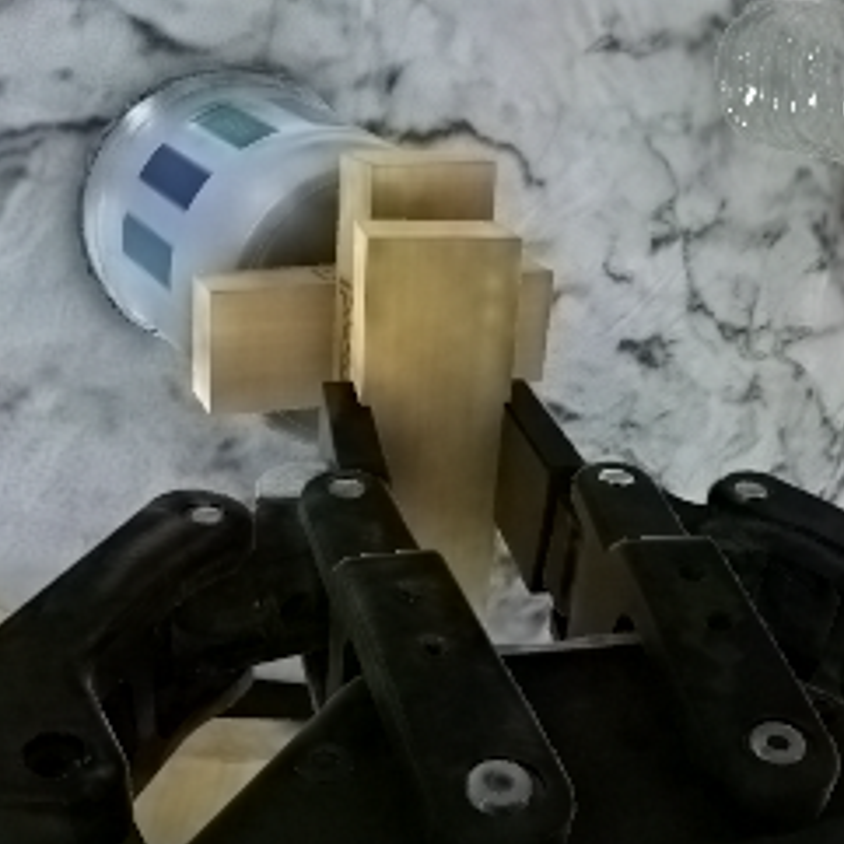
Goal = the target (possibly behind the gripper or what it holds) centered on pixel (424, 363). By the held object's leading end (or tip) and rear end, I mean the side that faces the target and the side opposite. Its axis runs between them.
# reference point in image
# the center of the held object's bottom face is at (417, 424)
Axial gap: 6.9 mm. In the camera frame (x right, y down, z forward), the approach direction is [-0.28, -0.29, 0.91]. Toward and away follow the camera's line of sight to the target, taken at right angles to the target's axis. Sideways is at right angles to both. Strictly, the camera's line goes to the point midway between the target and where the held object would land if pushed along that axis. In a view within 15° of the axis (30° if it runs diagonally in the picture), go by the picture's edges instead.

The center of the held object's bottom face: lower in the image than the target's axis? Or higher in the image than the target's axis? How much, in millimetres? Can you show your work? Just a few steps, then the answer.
Leading end at (417, 424), target at (424, 363)
Gap along the axis ≈ 6.9 mm
Pushed straight on, it lands at (401, 410)
Its miss has a component of 52.0 px toward the bottom of the picture
Scale that way ≈ 5.4 px/mm
Offset = 52.0 / 5.4 = 9.6 mm
Answer: lower, 9.6 mm
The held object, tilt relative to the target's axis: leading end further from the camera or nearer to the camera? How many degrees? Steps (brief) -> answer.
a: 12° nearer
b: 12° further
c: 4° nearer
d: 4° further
Leading end at (417, 424)
10 mm back along its center line: (427, 446)
If it were straight, that would be at (442, 446)
The difference has a component of 9.8 px nearer to the camera
At about 4.67 px/mm, that's 9.8 / 4.67 = 2.1 mm
Its rear end leans asin(2.1 / 10) = 12° that way, so its leading end points further from the camera
Answer: b
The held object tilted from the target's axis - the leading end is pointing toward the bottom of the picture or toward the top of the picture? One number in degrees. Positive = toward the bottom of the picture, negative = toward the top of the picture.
-9
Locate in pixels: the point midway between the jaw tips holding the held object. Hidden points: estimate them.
(419, 431)
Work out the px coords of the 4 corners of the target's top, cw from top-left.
(368, 160), (499, 159), (467, 530), (350, 550)
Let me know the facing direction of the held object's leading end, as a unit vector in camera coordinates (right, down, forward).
[-0.03, -0.29, 0.96]
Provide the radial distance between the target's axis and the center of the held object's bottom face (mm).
10.0 mm
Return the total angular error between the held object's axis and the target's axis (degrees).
15°
